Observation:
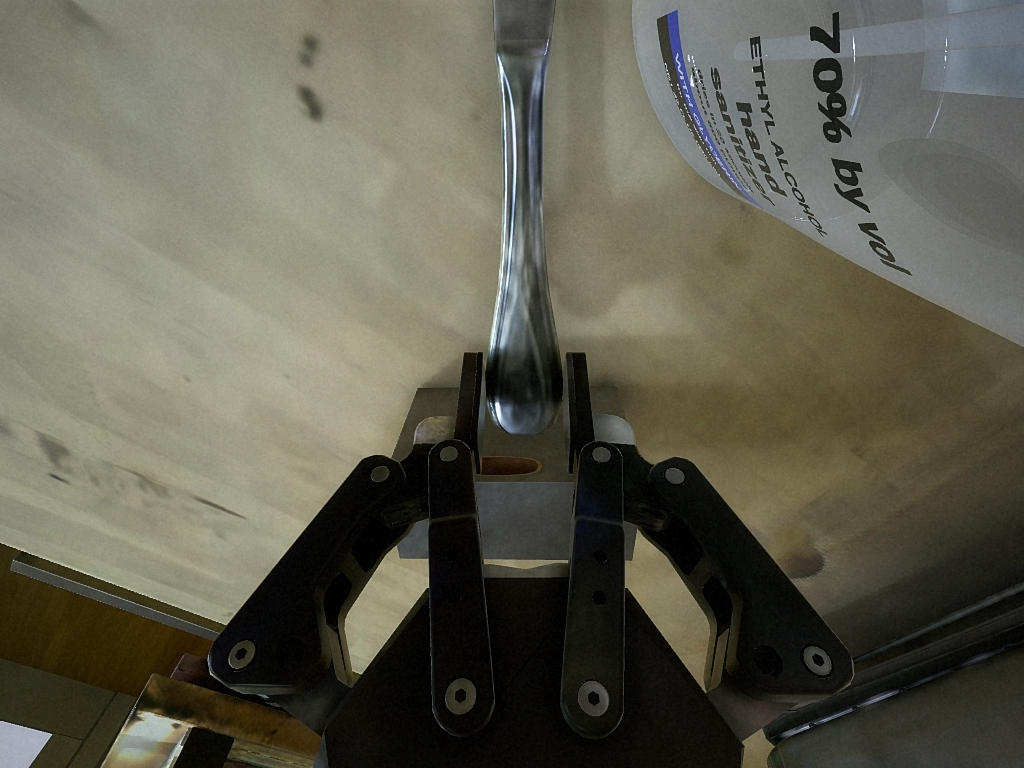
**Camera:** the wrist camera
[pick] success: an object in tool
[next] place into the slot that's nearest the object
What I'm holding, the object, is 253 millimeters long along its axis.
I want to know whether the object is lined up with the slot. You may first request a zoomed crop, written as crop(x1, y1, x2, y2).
crop(340, 120, 710, 490)
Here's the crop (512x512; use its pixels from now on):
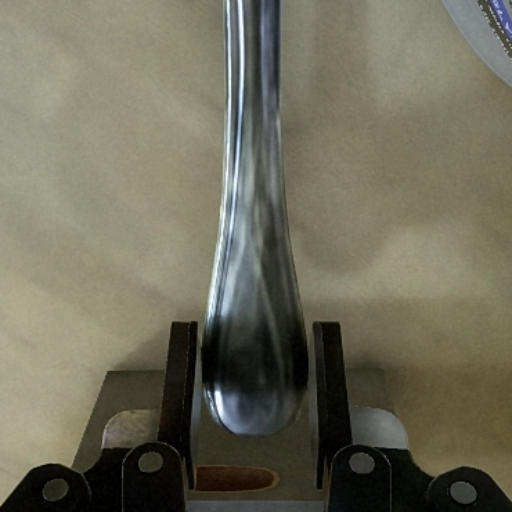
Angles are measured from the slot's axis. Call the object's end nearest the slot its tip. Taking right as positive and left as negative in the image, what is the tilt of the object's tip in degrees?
-2°
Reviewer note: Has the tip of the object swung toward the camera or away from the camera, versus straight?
The tip has swung 7° toward the camera.
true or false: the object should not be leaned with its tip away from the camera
false
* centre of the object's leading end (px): (254, 437)
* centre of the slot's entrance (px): (217, 478)
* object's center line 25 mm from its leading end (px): (254, 354)
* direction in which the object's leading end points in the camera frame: [0.01, 0.91, 0.42]
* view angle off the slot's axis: 48°
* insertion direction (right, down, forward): [0.03, 0.85, 0.53]
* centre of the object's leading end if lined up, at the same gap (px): (215, 442)
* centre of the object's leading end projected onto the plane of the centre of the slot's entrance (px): (255, 473)
